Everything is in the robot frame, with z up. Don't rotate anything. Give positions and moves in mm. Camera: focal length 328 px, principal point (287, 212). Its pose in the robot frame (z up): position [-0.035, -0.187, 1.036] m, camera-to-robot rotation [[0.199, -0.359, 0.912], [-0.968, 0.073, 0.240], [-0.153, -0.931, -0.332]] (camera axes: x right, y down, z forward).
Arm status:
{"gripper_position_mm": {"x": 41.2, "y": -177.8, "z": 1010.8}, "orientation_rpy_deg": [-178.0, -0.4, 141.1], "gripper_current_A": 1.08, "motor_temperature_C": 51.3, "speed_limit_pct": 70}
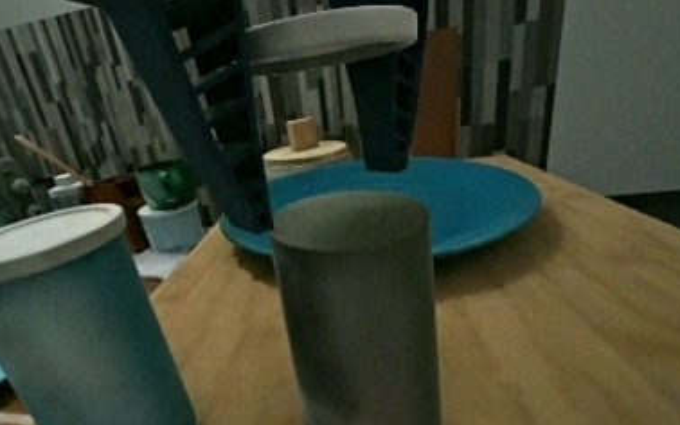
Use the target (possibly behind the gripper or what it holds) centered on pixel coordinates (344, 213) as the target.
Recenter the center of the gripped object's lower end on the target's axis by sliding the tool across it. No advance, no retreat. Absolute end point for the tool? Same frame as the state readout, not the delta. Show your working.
Now at {"x": 41.2, "y": -177.8, "z": 1010.8}
Move by {"x": -1.2, "y": -3.4, "z": 0.0}
x: 41.2 - 1.2 = 40.0
y: -177.8 - 3.4 = -181.2
z: 1010.8 + 0.0 = 1010.8
Answer: {"x": 40.0, "y": -181.2, "z": 1010.8}
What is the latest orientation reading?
[-178.0, -0.4, 141.1]
